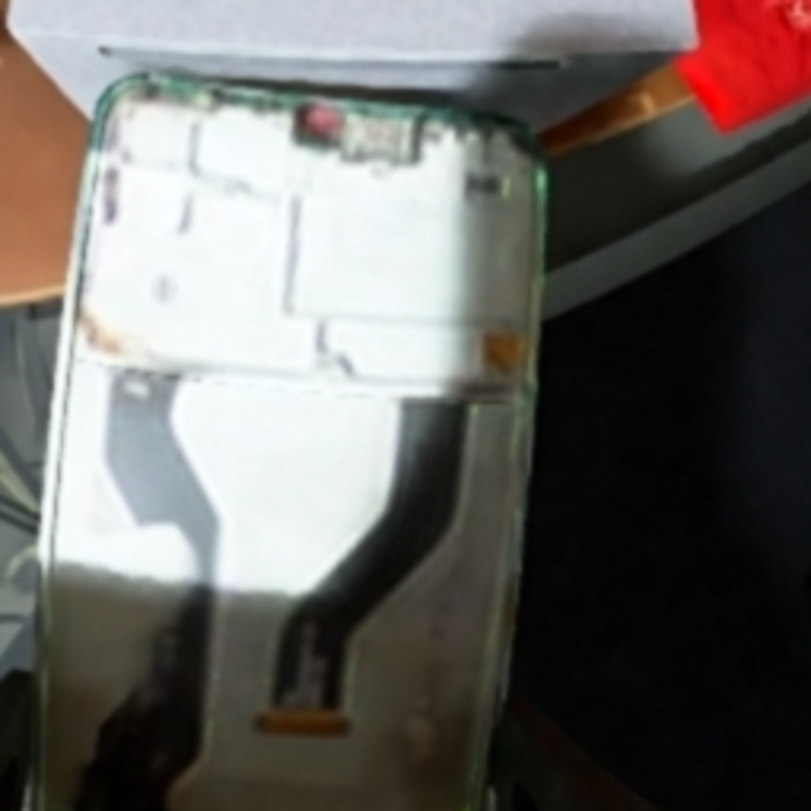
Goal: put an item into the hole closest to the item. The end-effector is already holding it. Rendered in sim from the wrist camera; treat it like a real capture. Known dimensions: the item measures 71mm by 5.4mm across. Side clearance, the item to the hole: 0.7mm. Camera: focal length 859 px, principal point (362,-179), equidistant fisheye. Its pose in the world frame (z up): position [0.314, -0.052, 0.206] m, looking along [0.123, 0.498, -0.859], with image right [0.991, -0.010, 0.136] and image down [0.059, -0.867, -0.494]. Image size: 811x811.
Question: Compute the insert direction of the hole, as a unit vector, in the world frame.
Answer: [0.00, 1.00, 0.00]

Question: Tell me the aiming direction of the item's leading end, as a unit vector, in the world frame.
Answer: [0.09, 1.00, 0.01]

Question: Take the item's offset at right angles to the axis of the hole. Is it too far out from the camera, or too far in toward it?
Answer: Too far out from the camera, 7.0 mm.

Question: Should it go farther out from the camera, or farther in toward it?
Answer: Farther in toward the camera, 7.0 mm.

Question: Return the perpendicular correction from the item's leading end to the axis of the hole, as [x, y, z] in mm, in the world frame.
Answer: [1.4, 0.0, 7.1]

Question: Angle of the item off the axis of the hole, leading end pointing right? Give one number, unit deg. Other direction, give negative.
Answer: 5

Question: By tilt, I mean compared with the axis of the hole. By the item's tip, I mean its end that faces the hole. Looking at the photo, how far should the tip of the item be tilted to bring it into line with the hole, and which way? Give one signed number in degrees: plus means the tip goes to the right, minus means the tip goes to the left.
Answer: -5°

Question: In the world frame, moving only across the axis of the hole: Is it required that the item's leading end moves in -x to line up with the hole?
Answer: No

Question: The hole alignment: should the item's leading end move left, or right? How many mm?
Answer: Right, 2.1 mm

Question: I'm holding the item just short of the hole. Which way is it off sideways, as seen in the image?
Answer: Left.

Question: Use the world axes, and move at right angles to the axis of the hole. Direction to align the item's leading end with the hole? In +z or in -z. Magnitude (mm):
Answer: +z, 7.1 mm
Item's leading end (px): (326,99)
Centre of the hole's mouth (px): (340,64)
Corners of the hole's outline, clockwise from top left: (98,46), (575,60), (560,70), (104,57)
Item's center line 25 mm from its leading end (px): (311,256)
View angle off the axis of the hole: 76 degrees
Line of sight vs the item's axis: 79 degrees
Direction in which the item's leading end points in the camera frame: [0.08, -0.86, 0.50]
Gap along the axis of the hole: 4.0 mm
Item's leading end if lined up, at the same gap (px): (340,90)
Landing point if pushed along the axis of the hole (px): (326,75)
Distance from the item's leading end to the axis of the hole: 7.3 mm
